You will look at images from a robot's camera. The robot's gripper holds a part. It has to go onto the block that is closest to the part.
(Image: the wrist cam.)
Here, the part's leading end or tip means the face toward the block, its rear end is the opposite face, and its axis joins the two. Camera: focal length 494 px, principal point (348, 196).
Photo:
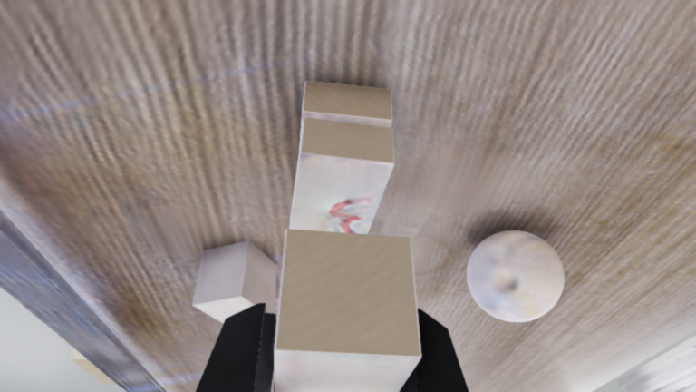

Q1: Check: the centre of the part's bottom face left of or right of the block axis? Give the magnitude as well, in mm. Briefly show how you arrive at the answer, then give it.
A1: Leading end at (336, 291), block at (332, 213)
Gap along the axis ≈ 36.6 mm
Pushed straight on, it lands at (339, 187)
Its miss has a component of 6.2 px right
Scale that way ≈ 2.97 px/mm
Offset = 6.2 / 2.97 = 2.1 mm
So: right, 2.1 mm
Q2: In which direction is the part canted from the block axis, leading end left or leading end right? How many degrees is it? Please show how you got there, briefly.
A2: Leading end at (336, 291)
20 mm back along its center line: (334, 362)
If it were straight, that would be at (333, 363)
The difference has a component of 1.2 px right
At about 3.9 px/mm, that's 1.2 / 3.9 = 0.3 mm
Its rear end leans asin(0.3 / 20) = 1° that way, so its leading end points left
So: left, 1°
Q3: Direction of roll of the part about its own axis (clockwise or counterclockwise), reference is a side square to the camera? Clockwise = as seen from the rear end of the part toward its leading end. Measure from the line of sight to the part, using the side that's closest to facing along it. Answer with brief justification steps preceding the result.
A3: Across its leading end, its midline runs from (283, 288) to (387, 294)
Square to the camera, that would run from (283, 291) to (388, 292)
So it's rolled about 5° clockwise
So: clockwise
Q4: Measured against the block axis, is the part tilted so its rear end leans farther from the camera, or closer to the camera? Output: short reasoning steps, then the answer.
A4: If it were straight, the part would be seen about 65° from end-on
It's seen about 63° from end-on
Its rear end leans 65 - 63 = 2° closer to the camera, so its leading end points farther from the camera
So: closer
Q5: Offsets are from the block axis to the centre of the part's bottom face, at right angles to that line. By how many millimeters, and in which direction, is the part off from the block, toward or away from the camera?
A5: 15.3 mm toward the camera
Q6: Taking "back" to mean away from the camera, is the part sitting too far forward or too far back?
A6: too far forward
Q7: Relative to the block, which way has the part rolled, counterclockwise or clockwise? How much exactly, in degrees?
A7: counterclockwise, 2°
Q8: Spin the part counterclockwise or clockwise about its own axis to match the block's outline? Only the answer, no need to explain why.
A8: clockwise
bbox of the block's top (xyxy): [286, 154, 392, 257]
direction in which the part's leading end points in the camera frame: [0.00, -0.79, 0.61]
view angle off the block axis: 56°
